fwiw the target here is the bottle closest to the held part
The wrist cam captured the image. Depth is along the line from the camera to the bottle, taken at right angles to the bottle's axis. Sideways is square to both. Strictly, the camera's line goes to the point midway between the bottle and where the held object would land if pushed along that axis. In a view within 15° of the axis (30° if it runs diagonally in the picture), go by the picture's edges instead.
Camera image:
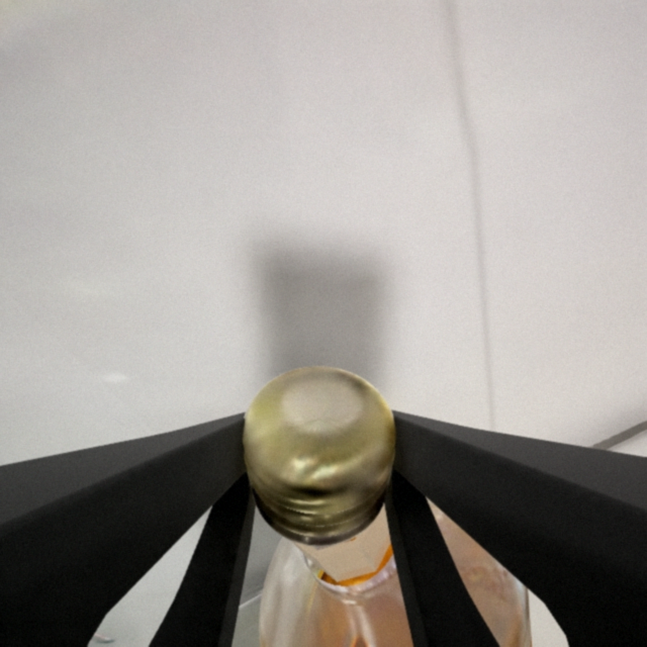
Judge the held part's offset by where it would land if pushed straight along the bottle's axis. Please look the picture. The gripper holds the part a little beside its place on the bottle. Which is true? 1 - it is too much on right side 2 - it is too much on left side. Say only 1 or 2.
1
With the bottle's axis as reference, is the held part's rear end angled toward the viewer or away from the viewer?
toward
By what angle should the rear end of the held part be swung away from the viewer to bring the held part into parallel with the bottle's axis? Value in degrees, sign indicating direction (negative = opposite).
12
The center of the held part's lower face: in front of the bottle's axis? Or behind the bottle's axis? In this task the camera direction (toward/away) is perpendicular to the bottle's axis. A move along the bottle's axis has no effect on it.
behind
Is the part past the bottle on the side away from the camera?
Yes
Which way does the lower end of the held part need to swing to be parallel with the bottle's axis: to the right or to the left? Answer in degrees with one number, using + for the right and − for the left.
16
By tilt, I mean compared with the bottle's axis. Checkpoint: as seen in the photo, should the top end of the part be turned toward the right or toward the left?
left
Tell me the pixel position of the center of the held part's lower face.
(319, 471)
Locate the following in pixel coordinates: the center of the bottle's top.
(329, 499)
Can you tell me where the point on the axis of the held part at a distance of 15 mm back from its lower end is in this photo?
(321, 431)
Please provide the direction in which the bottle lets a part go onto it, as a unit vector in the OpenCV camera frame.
[0.31, 0.73, 0.60]
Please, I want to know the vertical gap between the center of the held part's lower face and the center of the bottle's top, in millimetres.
8 mm
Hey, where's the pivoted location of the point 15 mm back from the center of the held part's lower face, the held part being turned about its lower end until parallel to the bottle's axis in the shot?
(294, 432)
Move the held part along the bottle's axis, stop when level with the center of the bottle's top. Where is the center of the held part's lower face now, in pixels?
(330, 488)
